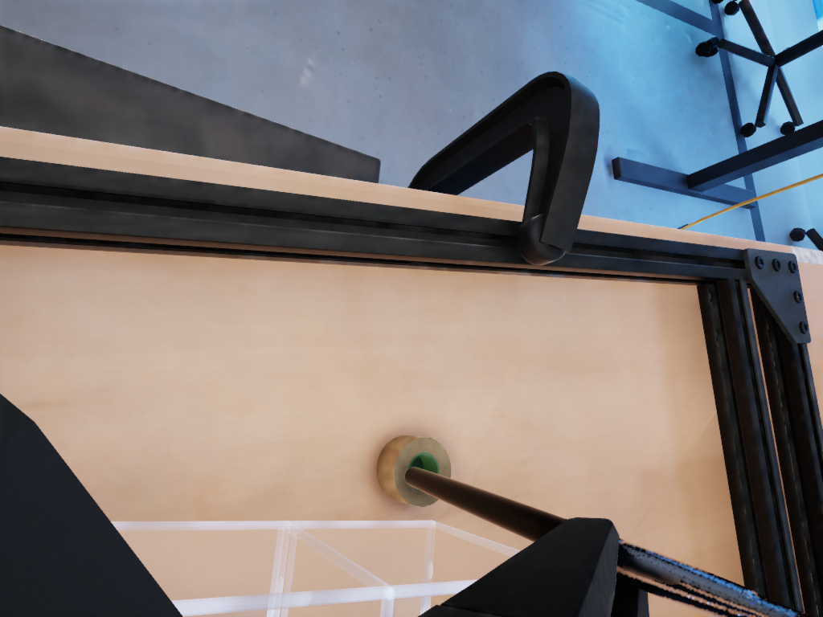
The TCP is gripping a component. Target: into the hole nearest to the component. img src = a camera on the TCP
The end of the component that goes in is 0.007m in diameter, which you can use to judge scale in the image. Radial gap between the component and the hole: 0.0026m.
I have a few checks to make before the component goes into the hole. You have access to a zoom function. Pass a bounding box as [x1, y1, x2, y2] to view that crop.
[350, 400, 480, 530]
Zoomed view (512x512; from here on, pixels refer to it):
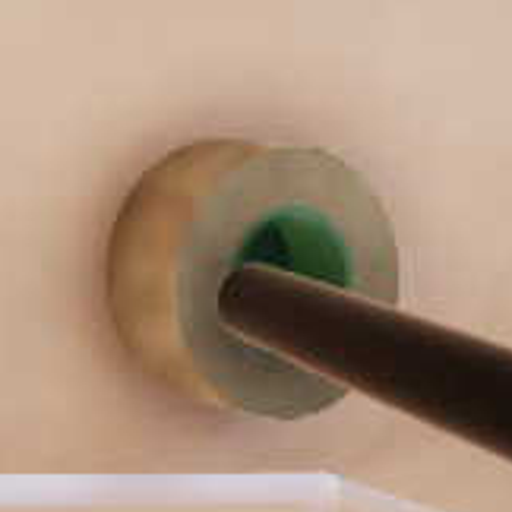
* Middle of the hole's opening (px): (291, 281)
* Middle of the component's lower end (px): (241, 296)
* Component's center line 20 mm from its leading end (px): (354, 342)
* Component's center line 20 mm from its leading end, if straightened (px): (358, 321)
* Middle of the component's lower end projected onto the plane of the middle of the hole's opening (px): (232, 294)
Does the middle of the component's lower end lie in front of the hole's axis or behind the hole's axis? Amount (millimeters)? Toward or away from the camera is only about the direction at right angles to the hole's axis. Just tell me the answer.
6.0 mm in front
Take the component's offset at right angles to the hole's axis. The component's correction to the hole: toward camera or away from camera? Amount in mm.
Away from camera, 6.0 mm.
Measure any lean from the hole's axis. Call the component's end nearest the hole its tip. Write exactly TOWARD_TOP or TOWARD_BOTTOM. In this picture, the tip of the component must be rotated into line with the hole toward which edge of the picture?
TOWARD_BOTTOM
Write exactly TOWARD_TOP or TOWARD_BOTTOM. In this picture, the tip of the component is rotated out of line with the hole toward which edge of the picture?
TOWARD_TOP
